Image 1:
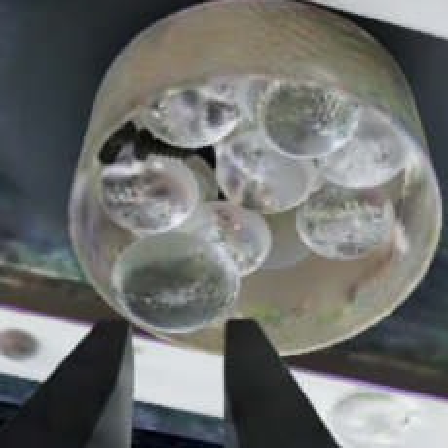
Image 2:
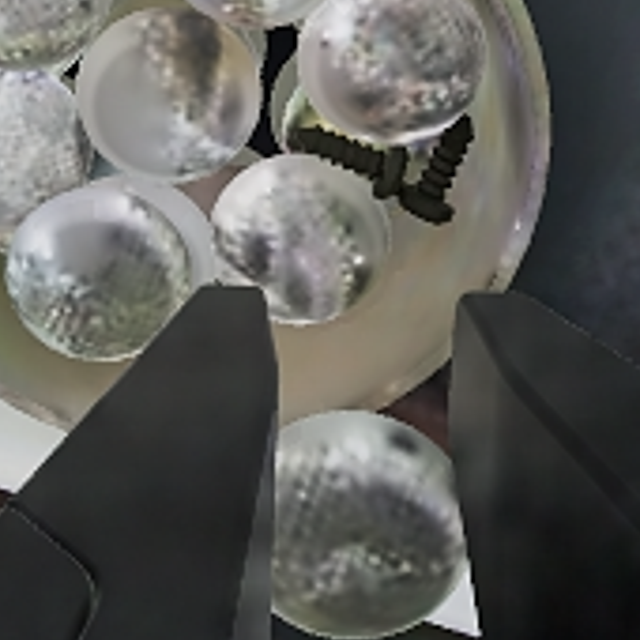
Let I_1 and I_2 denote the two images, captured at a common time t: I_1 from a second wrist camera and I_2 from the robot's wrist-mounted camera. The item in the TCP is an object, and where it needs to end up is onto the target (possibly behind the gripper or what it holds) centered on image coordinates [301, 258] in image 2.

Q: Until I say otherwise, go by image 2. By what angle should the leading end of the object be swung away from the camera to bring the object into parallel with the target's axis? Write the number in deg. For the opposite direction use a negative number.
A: -2
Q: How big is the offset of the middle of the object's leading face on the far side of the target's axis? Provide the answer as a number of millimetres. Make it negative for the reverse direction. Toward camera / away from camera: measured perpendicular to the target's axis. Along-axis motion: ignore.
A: 0.2
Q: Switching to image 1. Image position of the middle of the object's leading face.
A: x=175, y=277
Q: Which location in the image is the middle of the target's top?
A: x=189, y=115
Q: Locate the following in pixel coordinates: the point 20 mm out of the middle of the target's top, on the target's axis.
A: x=183, y=202
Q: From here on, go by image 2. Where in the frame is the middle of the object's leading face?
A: x=349, y=516
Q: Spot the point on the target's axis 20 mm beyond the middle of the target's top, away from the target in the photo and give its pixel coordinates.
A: x=322, y=390
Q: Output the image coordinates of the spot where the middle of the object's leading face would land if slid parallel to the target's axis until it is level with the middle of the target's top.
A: x=307, y=260
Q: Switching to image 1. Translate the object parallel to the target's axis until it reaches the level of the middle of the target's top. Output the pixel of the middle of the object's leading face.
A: x=185, y=115
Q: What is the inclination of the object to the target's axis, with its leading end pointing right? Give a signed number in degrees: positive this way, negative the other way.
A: -1
